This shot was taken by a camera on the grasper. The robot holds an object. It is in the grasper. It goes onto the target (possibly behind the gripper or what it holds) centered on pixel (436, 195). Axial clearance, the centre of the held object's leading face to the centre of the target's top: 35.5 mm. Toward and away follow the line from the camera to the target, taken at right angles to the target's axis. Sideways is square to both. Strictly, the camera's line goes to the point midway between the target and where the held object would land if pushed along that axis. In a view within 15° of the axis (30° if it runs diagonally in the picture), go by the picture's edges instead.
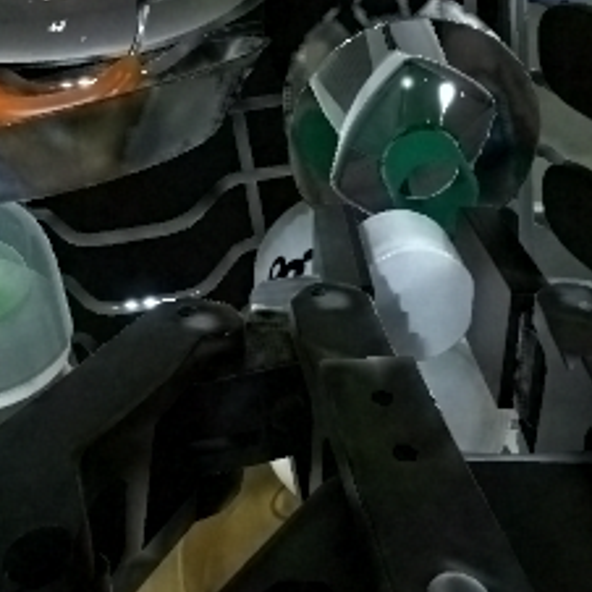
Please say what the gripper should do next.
Swing the object's rear end 3 deg left and 7 deg away from the camera, pivoting on its leading end. Move the object 13.5 mm right and 9.4 mm away from the camera. Then slide it straight on.
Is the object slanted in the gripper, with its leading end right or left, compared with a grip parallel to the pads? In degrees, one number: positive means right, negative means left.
-1
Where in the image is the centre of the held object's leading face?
[395, 264]
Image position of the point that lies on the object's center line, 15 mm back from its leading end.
[410, 299]
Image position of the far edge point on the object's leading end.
[415, 313]
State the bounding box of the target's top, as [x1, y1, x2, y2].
[394, 157, 478, 232]
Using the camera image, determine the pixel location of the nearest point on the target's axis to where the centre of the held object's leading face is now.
[474, 278]
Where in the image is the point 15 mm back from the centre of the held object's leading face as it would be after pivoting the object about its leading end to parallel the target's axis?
[409, 309]
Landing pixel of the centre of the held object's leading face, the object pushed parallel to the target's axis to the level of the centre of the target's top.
[369, 183]
